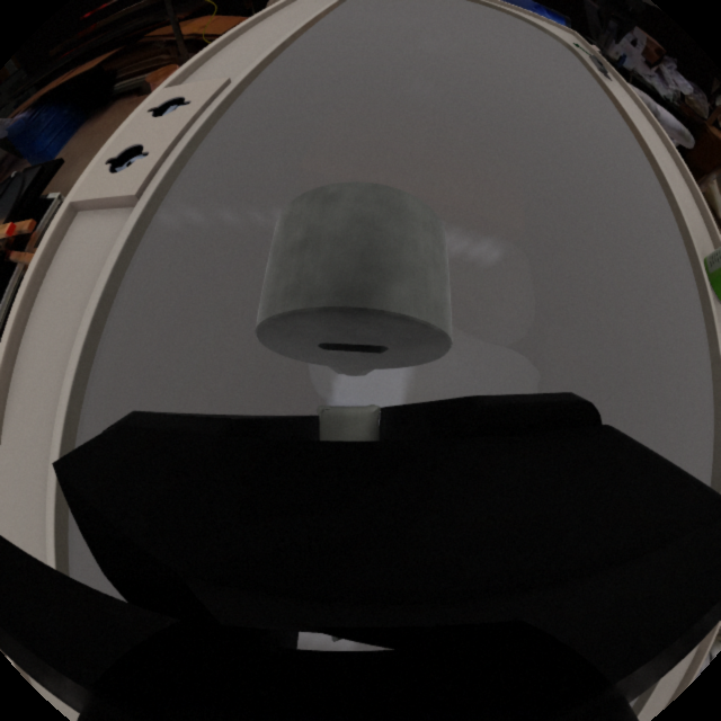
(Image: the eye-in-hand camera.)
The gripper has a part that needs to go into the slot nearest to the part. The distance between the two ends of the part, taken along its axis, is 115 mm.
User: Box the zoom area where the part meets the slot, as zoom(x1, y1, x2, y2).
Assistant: zoom(270, 300, 410, 440)
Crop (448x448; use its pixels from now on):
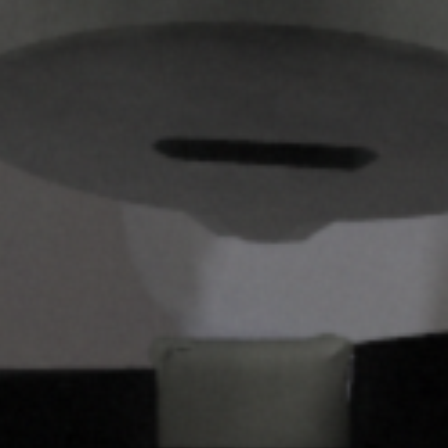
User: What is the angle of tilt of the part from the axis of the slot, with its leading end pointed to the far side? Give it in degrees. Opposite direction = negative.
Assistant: -11
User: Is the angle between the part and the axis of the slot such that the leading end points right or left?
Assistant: Left
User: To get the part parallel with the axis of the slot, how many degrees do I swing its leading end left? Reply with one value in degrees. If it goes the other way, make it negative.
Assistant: -4
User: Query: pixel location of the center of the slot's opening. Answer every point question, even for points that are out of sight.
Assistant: [265, 153]
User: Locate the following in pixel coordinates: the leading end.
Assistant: [250, 333]
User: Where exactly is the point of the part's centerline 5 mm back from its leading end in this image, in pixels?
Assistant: [251, 378]
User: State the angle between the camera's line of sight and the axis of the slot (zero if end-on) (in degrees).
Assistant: 74
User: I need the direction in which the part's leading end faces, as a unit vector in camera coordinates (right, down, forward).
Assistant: [0.00, -1.00, 0.05]
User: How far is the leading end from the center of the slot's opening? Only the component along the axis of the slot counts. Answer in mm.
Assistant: 20.4 mm
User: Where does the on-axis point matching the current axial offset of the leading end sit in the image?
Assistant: [253, 333]
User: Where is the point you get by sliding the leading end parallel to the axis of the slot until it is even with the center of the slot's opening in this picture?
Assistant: [262, 154]
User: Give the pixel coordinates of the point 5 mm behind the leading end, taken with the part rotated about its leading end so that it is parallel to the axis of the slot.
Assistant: [248, 378]
